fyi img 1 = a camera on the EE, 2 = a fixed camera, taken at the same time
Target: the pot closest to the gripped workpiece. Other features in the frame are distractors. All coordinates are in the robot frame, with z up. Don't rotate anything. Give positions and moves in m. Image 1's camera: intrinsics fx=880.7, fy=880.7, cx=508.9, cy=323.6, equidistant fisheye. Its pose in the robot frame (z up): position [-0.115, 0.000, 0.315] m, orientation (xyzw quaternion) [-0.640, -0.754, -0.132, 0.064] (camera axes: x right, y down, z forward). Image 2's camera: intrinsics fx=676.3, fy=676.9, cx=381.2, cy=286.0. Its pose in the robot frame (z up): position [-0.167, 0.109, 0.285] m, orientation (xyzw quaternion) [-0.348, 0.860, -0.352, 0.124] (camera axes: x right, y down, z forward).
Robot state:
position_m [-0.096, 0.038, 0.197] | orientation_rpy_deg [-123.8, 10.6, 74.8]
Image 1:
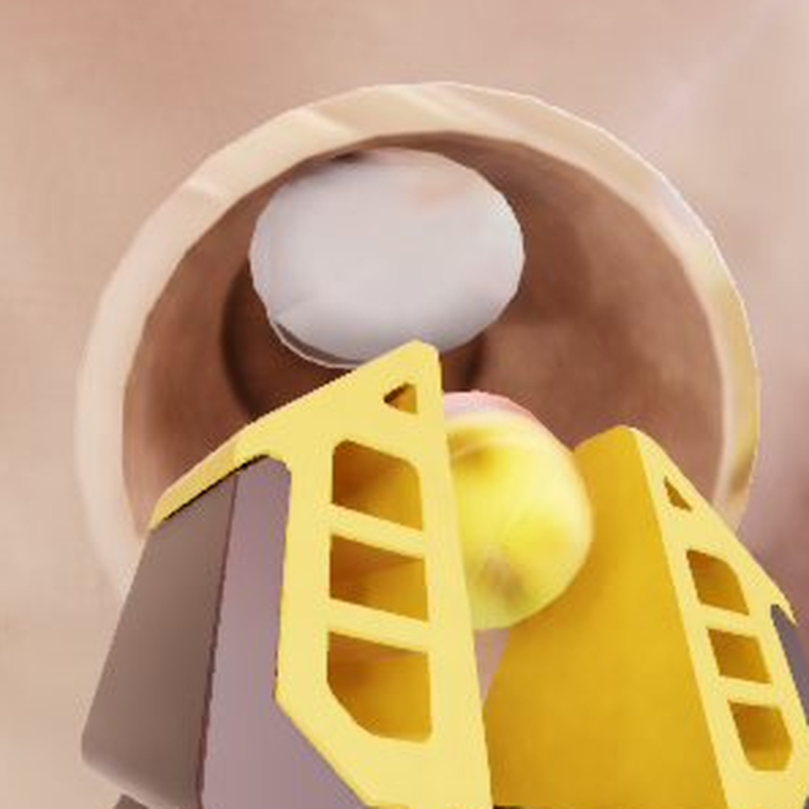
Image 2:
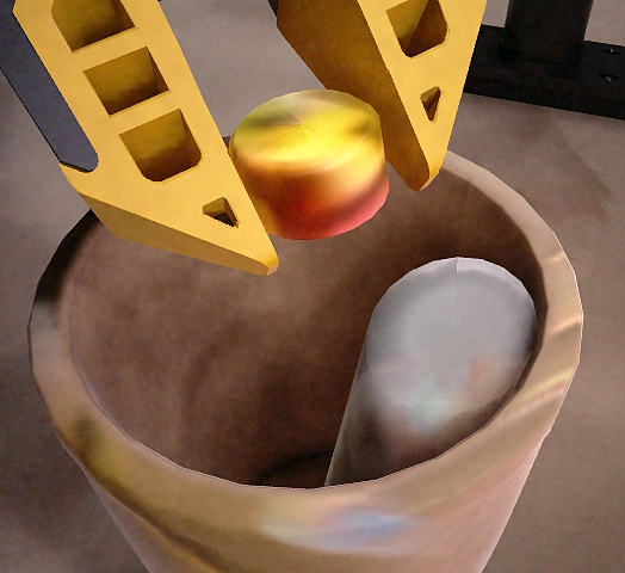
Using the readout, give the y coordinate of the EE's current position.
0.038 m
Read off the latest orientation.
[-123.8, 10.6, 74.8]
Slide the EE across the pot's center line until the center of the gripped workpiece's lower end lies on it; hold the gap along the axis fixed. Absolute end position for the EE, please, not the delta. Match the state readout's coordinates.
[-0.095, 0.040, 0.197]
